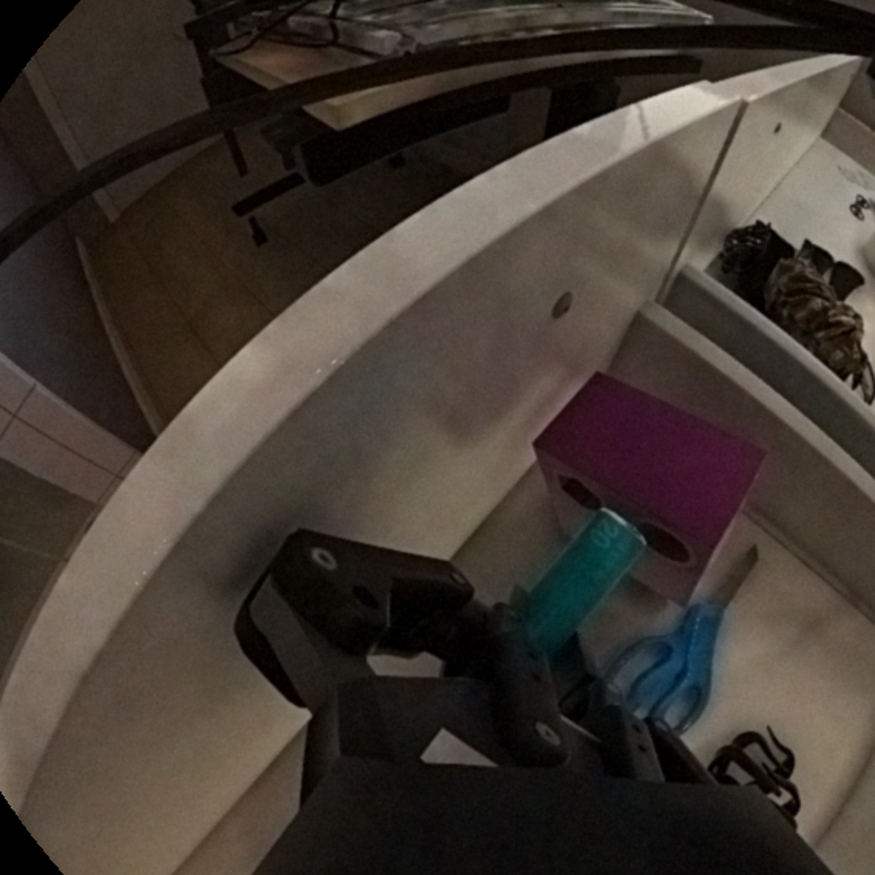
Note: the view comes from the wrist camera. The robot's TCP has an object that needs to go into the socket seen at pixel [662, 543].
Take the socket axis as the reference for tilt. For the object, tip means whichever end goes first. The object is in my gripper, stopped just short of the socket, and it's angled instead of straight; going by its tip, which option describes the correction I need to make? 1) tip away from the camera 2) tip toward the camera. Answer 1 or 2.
1

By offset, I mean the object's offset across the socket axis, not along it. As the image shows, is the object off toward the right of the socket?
No

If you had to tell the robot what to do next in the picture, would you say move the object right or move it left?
I'd say move it right.

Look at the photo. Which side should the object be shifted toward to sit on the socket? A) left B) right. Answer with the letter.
B

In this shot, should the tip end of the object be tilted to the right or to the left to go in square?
It should be tilted to the left.

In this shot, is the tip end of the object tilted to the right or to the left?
It's tilted to the right.

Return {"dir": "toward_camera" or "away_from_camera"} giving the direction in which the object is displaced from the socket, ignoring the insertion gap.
{"dir": "toward_camera"}

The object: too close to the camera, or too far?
Too close
